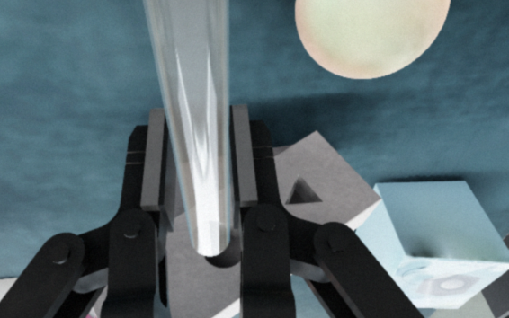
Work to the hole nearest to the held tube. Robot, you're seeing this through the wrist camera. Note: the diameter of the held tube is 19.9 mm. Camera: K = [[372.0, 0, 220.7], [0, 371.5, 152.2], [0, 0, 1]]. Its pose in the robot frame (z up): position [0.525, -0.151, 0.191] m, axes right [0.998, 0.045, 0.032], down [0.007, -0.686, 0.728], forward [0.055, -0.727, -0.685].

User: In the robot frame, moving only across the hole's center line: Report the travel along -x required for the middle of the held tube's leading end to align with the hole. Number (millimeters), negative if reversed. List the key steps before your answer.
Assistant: Move right ≈ 5.8 mm, along [0.97, 0.16, -0.19]
Move farther from the camera ≈ -3.0 mm, along [-0.22, 0.20, -0.95]
x: 5.8 × 0.97 + -3.0 × -0.22 = 6.3 mm
Answer: -6.3

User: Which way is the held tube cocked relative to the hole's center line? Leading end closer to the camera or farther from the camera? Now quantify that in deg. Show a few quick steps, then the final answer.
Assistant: Leading end at (210, 237)
50 mm back along its center line: (204, 183)
If it were straight, that would be at (198, 199)
The difference has a component of 14.4 px farther from the camera
At about 2.31 px/mm, that's 14.4 / 2.31 = 6.2 mm
Its back end leans asin(6.2 / 50) = 7° that way, so its leading end points closer to the camera
Answer: 7° closer

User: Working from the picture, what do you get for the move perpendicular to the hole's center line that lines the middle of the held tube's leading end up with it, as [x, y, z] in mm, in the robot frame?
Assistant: [6.3, 0.3, 1.7]

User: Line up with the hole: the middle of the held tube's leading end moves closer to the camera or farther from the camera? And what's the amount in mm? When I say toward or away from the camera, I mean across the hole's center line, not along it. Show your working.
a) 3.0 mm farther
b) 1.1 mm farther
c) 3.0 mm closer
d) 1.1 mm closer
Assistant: Leading end at (210, 237), hole at (223, 244)
Gap along the axis ≈ 7.8 mm
Pushed straight in, it lands at (211, 242)
Its miss has a component of 5.6 px farther from the camera
Scale that way ≈ 1.88 px/mm
Offset = 5.6 / 1.88 = 3.0 mm
Answer: c

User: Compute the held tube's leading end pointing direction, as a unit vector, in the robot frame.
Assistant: [0.07, -0.99, -0.09]

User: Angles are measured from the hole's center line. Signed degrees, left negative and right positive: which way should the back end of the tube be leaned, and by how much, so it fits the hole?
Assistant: -4°

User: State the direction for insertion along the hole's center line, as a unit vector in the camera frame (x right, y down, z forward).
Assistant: [0.06, 0.50, 0.87]

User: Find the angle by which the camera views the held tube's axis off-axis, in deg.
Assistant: 25

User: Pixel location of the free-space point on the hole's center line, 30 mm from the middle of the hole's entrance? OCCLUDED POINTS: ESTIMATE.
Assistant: (220, 225)

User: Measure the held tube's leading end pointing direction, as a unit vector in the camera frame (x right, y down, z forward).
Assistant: [0.02, 0.61, 0.79]

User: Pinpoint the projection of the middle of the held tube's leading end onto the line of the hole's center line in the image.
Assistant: (222, 240)
